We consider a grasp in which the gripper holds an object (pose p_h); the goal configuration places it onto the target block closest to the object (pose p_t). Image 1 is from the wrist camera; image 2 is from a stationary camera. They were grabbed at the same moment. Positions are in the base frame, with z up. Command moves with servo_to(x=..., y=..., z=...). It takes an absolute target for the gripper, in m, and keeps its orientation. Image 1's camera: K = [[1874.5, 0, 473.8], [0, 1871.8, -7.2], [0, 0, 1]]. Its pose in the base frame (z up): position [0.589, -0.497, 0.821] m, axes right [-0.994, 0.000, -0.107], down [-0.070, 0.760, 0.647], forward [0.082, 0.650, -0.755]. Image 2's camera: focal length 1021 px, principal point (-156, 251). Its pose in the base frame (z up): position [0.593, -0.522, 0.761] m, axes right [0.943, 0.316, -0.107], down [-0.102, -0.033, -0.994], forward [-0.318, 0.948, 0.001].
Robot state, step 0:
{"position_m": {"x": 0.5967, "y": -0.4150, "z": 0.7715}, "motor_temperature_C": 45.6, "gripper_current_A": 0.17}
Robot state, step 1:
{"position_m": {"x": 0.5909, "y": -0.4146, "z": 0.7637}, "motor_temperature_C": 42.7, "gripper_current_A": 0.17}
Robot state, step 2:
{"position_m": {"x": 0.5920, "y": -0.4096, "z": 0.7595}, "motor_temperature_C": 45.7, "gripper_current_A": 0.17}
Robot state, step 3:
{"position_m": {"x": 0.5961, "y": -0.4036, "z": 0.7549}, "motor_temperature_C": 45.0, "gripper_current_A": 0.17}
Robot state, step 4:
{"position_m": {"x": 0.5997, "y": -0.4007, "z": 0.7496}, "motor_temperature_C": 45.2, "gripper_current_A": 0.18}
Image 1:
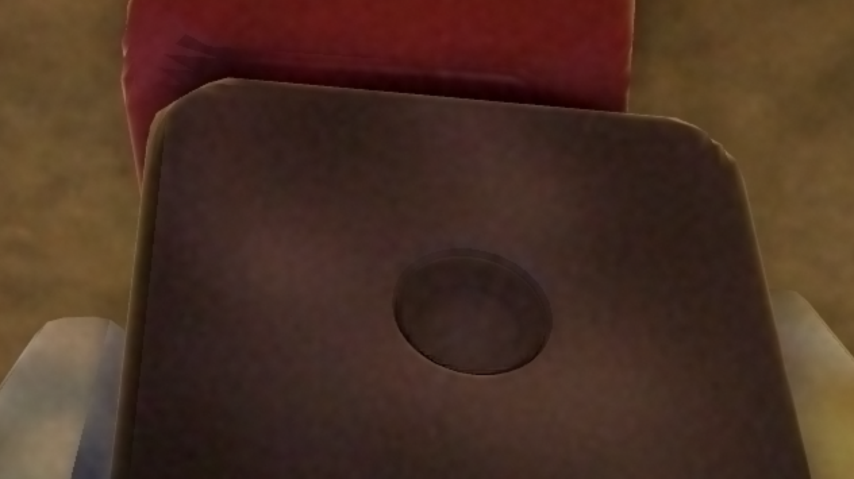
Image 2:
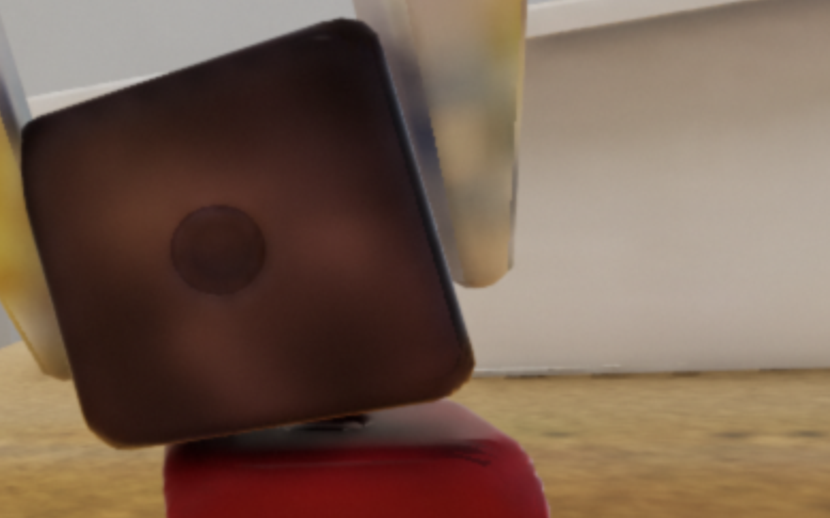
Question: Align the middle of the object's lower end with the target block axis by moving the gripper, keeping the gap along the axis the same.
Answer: servo_to(x=0.6029, y=-0.4004, z=0.7496)
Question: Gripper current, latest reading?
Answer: 0.18 A
